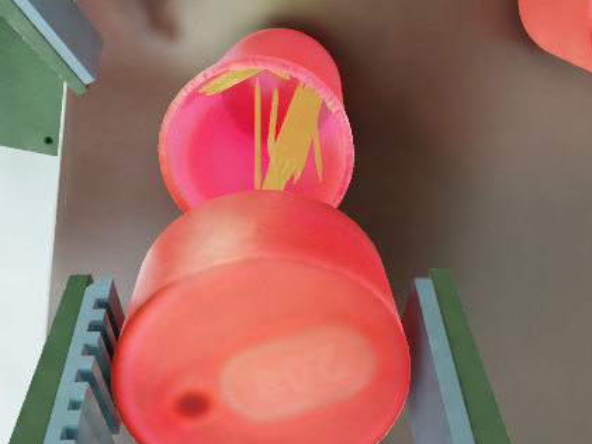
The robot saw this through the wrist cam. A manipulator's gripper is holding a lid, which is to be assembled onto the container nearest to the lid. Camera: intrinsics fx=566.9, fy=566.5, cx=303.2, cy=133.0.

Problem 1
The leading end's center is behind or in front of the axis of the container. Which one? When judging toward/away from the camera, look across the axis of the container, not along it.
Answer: behind

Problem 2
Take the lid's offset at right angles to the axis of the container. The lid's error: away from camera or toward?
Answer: Away from the camera.

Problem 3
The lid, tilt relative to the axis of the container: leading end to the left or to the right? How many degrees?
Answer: 6 degrees left

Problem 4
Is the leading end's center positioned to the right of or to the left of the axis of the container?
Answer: right

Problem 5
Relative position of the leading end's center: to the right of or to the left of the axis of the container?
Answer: right

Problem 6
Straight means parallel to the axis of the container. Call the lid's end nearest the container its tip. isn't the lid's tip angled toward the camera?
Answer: yes
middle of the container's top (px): (255, 157)
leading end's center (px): (263, 302)
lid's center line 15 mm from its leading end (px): (263, 354)
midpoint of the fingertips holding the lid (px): (263, 313)
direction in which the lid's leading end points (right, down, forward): [-0.07, -0.35, 0.94]
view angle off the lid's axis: 37 degrees
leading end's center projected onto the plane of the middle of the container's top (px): (275, 237)
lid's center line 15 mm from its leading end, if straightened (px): (255, 350)
